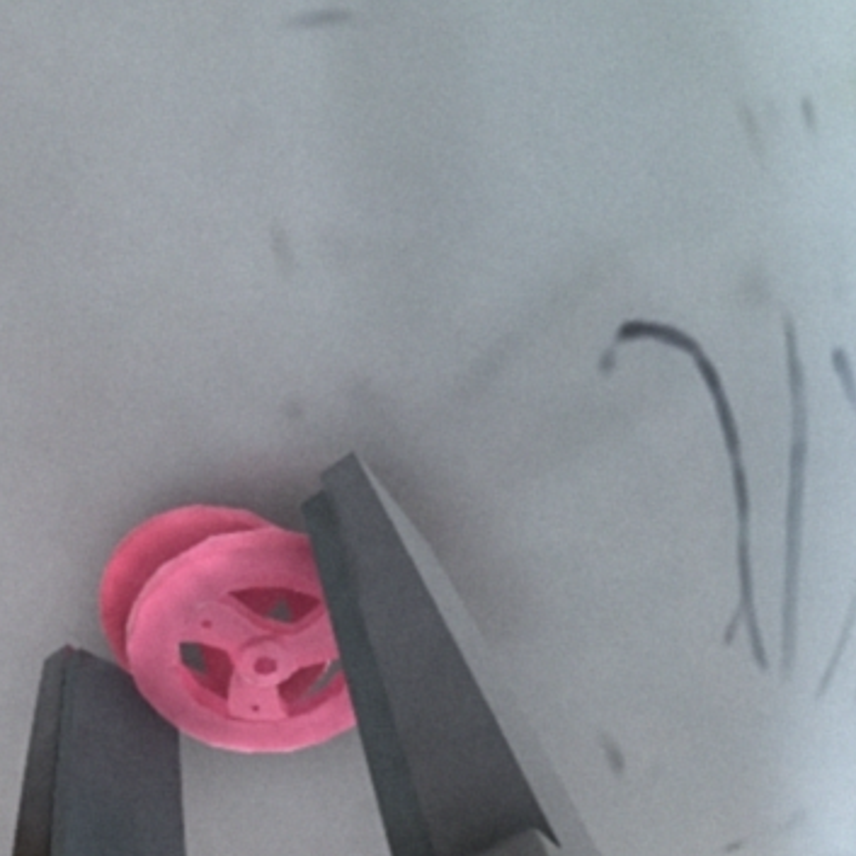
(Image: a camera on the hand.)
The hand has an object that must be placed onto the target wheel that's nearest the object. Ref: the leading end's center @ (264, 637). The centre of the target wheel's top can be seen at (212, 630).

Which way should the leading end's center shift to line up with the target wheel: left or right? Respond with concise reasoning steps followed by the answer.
Leading end at (264, 637), target wheel at (212, 630)
Gap along the axis ≈ 5.0 mm
Pushed straight on, it lands at (270, 615)
Its miss has a component of 50.2 px right
Scale that way ≈ 8.29 px/mm
Offset = 50.2 / 8.29 = 6.1 mm
Answer: left
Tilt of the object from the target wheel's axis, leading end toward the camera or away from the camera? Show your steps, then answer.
Leading end at (264, 637)
10 mm back along its center line: (266, 698)
If it were straight, that would be at (250, 690)
The difference has a component of 4.0 px away from the camera
At about 7.62 px/mm, that's 4.0 / 7.62 = 0.5 mm
Its tail end leans asin(0.5 / 10) = 3° that way, so its leading end points toward the camera
Answer: toward
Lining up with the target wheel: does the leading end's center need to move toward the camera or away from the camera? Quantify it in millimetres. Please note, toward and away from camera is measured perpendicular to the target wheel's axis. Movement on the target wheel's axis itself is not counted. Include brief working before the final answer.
Leading end at (264, 637), target wheel at (212, 630)
Gap along the axis ≈ 5.0 mm
Pushed straight on, it lands at (270, 615)
Its miss has a component of 33.1 px toward the camera
Scale that way ≈ 6.89 px/mm
Offset = 33.1 / 6.89 = 4.8 mm
Answer: away, 4.8 mm
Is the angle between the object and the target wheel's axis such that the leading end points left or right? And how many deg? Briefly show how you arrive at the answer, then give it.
Leading end at (264, 637)
10 mm back along its center line: (266, 698)
If it were straight, that would be at (250, 690)
The difference has a component of 18.5 px right
At about 9.8 px/mm, that's 18.5 / 9.8 = 1.9 mm
Its tail end leans asin(1.9 / 10) = 11° that way, so its leading end points left
Answer: left, 11°
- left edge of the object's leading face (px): (133, 609)
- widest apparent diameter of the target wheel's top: 241 px
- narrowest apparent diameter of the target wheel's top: 199 px
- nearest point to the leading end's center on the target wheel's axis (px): (203, 653)
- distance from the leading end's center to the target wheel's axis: 7.7 mm
